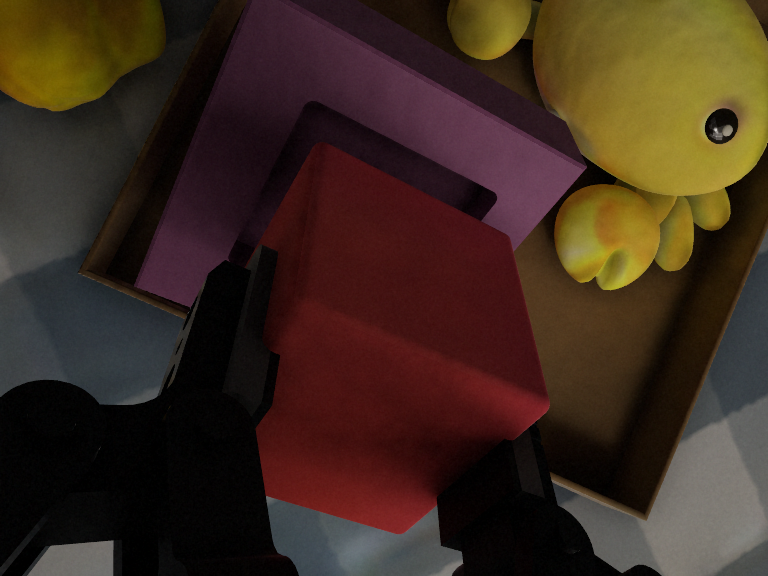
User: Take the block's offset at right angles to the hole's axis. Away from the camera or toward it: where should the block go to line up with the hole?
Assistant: Toward it

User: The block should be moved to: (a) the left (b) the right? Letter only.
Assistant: a

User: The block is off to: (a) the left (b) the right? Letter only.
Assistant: b
